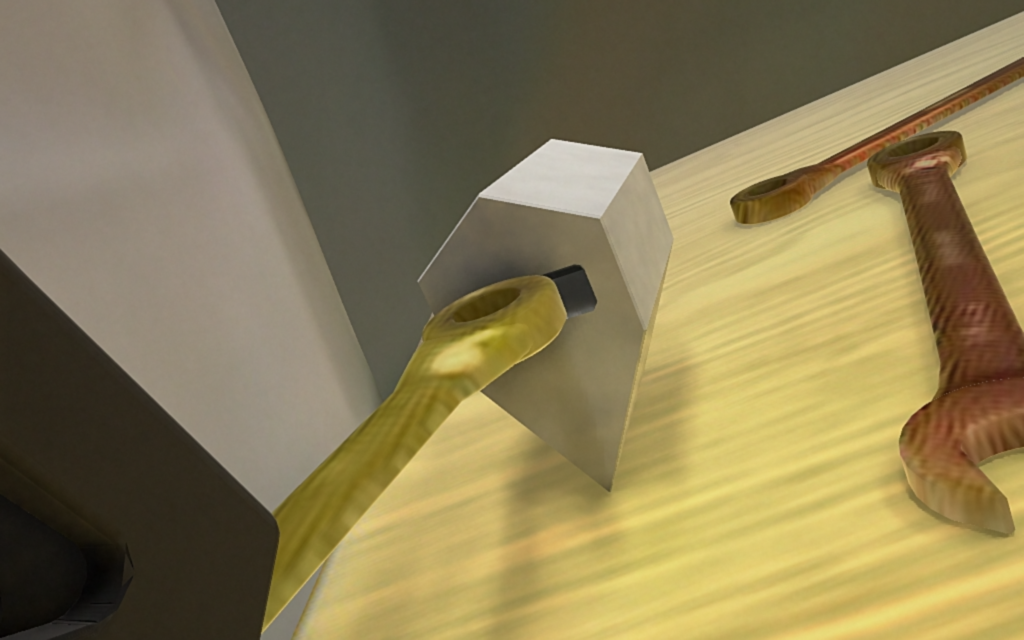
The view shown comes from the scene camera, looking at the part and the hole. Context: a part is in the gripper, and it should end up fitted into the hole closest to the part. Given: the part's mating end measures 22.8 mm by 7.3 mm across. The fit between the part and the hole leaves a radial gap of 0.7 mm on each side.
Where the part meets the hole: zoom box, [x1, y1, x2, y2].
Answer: [210, 70, 780, 640]
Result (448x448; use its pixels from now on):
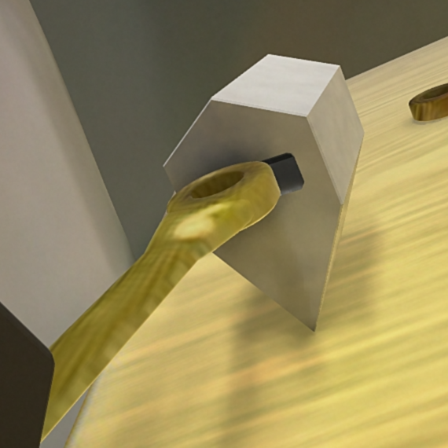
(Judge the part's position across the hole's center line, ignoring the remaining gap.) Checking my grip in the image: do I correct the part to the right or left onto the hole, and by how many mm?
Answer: Right, 1 mm
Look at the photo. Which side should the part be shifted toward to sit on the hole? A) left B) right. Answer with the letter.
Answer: B
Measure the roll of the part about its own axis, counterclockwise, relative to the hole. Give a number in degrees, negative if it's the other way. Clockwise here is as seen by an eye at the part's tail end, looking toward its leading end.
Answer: -3
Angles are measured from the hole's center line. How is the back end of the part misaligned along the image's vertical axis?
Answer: Tilted down
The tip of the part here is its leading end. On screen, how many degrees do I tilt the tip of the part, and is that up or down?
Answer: 4°, down
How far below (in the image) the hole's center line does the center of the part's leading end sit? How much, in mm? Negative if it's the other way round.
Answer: -2
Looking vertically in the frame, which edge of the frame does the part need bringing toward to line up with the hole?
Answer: The bottom edge
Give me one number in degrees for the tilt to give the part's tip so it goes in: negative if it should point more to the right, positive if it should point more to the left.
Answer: +7°
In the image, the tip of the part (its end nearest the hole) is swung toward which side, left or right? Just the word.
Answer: right
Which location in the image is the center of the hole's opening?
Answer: (249, 185)
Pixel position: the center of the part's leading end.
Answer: (245, 176)
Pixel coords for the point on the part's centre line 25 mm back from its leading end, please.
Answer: (192, 233)
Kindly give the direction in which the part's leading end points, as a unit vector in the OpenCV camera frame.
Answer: [0.40, -0.45, 0.80]
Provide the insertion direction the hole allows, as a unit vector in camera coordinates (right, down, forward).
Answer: [0.29, -0.40, 0.87]
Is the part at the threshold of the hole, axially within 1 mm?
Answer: yes
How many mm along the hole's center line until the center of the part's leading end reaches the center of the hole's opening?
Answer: 0 mm
